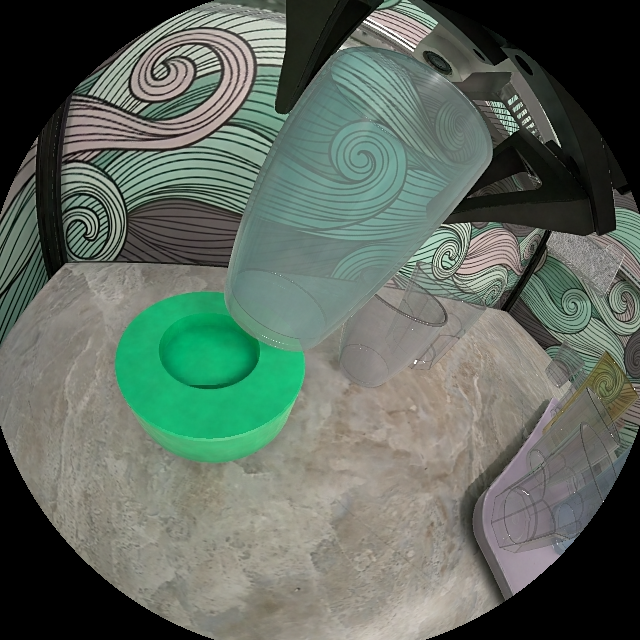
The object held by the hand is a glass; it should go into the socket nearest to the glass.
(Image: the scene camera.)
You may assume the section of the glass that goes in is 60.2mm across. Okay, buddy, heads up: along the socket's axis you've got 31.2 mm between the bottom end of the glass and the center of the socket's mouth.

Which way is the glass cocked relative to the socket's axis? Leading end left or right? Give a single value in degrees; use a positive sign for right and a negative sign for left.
-14
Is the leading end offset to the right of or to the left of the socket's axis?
right
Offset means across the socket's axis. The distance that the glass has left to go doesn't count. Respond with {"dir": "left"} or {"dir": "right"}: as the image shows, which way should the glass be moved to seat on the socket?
{"dir": "left"}
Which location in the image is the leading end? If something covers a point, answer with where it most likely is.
[275, 310]
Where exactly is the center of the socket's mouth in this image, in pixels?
[209, 345]
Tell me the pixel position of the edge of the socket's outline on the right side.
[260, 351]
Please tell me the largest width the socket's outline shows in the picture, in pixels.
101
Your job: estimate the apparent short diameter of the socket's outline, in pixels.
76
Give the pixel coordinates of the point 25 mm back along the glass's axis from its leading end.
[298, 271]
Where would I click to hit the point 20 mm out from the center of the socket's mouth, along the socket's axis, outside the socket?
[209, 318]
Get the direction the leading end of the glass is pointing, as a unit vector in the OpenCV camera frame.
[-0.53, 0.71, 0.46]
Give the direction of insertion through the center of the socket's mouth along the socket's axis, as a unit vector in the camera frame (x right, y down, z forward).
[-0.30, 0.77, 0.56]
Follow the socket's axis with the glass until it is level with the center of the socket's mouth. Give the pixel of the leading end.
[265, 351]
